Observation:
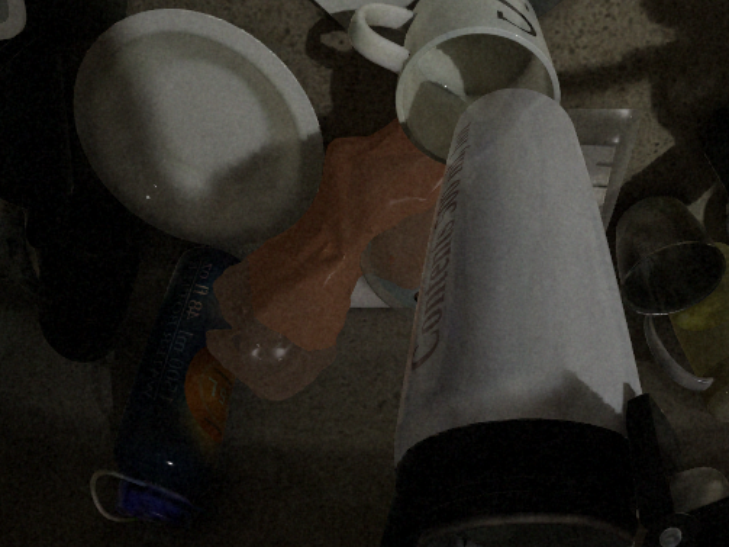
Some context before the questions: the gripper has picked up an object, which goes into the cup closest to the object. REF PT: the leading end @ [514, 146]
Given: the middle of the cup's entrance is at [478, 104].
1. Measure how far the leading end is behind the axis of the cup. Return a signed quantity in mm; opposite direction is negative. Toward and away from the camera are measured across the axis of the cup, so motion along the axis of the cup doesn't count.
20
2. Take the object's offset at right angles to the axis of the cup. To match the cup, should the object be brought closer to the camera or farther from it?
Closer
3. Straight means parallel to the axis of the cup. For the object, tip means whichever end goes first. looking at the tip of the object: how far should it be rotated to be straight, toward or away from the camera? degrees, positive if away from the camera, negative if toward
-8°
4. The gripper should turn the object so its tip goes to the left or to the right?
So the tip goes to the left.
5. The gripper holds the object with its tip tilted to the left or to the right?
The tip is tilted to the right.
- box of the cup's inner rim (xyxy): [402, 34, 553, 165]
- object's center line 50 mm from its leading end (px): [516, 194]
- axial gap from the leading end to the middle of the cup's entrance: 17 mm
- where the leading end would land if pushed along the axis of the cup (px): [512, 129]
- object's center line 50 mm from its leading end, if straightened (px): [524, 205]
